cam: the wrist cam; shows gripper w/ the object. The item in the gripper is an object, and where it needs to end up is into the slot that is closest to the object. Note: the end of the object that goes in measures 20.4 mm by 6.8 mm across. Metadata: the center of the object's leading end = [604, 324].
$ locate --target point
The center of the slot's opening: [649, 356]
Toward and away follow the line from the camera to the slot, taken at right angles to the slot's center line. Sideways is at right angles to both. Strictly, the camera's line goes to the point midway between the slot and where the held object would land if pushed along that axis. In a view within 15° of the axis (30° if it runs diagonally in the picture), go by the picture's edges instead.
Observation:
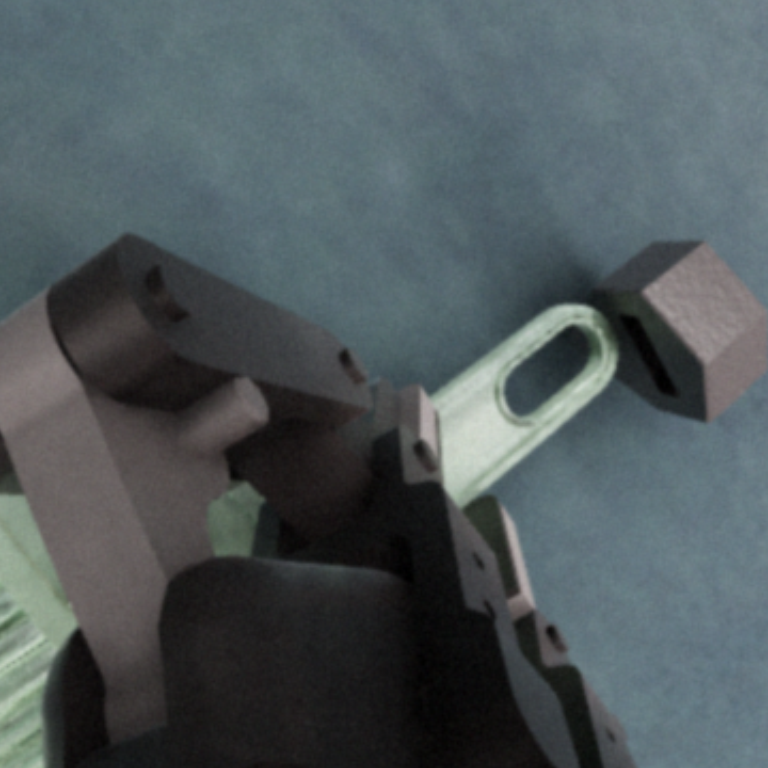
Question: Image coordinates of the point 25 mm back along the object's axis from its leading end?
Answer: [518, 394]
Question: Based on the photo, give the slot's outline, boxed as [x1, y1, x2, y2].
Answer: [617, 313, 680, 398]
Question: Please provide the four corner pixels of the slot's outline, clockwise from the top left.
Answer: [617, 313], [637, 316], [680, 398], [660, 393]
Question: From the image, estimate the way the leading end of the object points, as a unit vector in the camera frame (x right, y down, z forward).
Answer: [0.76, -0.54, 0.36]
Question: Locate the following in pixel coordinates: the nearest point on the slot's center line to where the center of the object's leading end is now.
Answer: [644, 360]
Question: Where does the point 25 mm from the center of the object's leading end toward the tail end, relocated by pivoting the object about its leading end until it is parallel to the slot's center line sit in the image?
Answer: [516, 392]
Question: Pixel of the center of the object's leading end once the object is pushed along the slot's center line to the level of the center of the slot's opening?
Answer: [610, 320]
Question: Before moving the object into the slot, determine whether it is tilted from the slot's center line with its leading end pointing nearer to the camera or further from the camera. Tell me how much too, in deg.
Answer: 1 degree further
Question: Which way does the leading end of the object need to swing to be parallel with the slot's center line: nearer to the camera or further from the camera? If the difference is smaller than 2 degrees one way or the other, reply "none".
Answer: none
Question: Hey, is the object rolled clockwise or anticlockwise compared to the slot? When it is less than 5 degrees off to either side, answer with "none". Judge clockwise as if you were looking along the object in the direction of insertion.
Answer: none
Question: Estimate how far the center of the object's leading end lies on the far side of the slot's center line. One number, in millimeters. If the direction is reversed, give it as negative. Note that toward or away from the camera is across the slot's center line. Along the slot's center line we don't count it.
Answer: 4.5
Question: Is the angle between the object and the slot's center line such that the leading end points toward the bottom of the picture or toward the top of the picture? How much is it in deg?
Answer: 1 degree up
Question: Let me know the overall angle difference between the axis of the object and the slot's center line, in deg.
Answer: 2
